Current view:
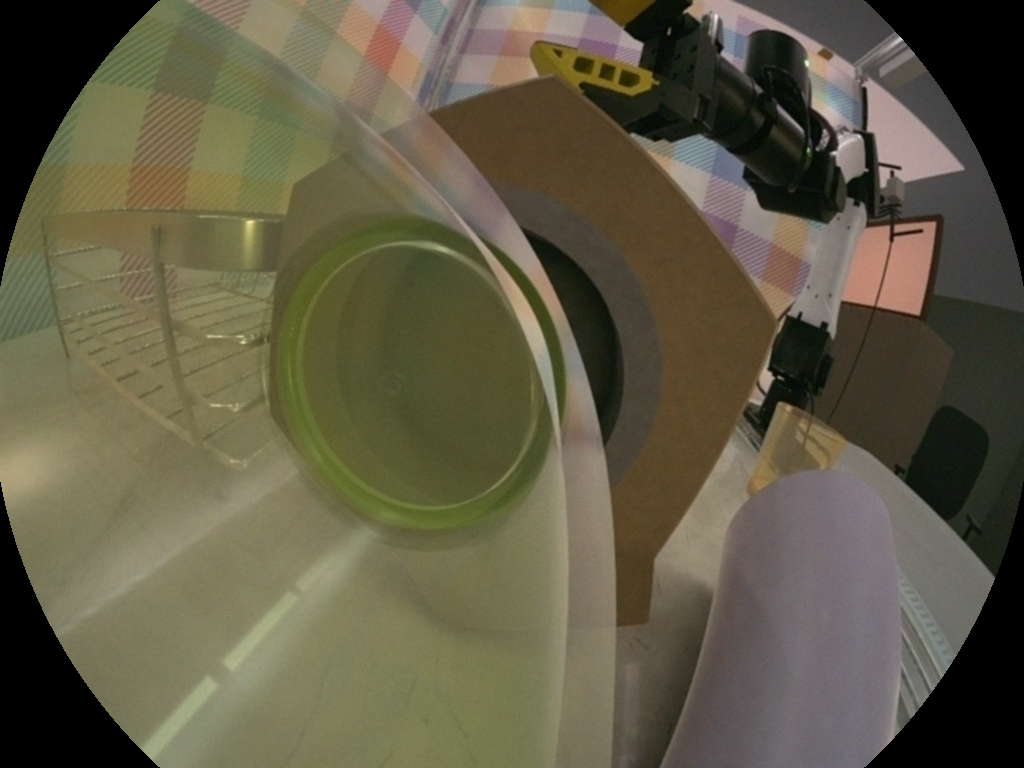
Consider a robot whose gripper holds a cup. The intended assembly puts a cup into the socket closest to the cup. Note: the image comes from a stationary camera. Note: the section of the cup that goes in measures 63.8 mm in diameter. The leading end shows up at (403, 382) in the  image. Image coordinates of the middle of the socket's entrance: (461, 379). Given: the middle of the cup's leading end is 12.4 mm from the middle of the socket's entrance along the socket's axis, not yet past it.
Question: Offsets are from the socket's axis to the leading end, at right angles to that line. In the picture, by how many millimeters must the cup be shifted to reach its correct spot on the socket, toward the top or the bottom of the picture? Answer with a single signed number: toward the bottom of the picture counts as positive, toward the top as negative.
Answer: +2.5 mm
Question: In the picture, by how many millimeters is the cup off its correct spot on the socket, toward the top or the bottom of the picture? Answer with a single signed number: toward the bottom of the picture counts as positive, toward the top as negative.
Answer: -2.5 mm
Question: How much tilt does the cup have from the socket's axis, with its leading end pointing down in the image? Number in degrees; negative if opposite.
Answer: 4
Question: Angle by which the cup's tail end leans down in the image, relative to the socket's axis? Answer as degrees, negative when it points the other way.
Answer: -4
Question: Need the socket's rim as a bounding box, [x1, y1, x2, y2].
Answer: [336, 217, 622, 510]
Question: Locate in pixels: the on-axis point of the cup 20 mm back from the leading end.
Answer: (334, 416)
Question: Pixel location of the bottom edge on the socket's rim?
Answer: (468, 508)
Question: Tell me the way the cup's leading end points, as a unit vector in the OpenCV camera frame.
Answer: [0.21, -0.23, 0.95]
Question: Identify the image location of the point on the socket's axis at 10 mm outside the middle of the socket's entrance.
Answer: (442, 394)
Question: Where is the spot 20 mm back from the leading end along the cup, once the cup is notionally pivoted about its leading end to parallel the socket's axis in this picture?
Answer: (335, 425)
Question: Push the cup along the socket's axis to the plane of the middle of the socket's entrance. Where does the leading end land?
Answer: (431, 366)
